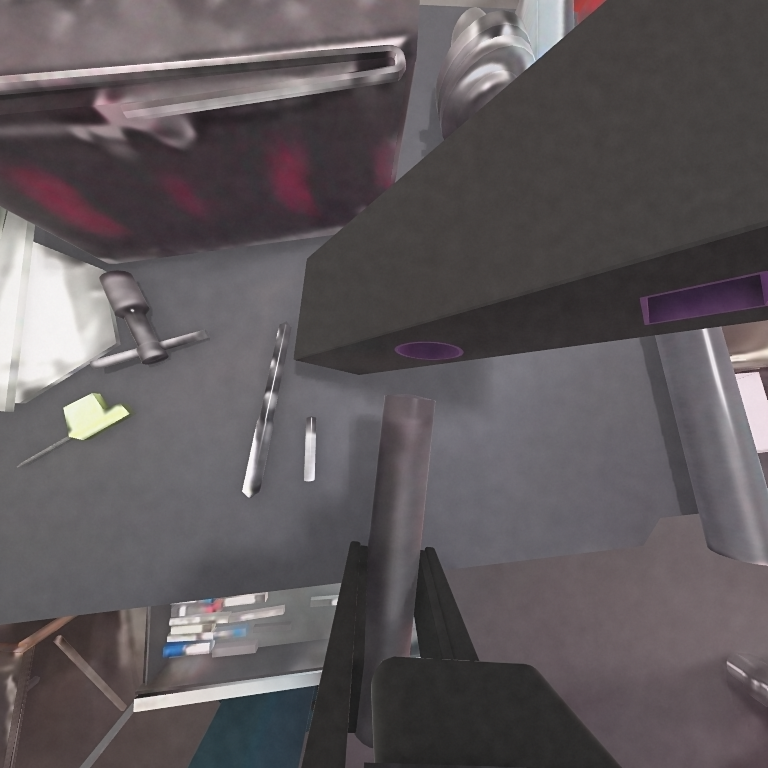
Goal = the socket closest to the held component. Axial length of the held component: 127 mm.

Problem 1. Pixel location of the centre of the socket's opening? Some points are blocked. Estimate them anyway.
(428, 351)
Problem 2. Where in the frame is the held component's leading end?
(410, 394)
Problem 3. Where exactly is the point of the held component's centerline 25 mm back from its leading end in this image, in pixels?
(403, 455)
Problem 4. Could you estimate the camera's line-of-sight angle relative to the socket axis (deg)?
74°
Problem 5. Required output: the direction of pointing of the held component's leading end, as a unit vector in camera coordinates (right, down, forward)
[0.11, -0.99, 0.04]
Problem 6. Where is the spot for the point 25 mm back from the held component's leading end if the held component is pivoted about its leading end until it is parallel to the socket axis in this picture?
(406, 457)
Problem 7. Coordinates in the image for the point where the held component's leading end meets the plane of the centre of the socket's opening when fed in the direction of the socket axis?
(413, 350)
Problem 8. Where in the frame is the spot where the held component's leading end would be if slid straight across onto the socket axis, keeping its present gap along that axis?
(426, 395)
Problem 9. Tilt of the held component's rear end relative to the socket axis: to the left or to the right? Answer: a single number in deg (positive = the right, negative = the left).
-3
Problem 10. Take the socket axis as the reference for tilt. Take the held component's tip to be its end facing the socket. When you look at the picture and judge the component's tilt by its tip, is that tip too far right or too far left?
The tip is too far right.
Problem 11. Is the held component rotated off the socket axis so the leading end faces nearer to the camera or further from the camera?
Nearer
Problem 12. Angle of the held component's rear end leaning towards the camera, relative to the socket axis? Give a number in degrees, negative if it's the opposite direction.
-6
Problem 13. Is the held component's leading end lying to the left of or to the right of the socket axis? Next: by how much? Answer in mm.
Left, 6.5 mm
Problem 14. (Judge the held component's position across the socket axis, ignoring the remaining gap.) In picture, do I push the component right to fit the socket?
Yes
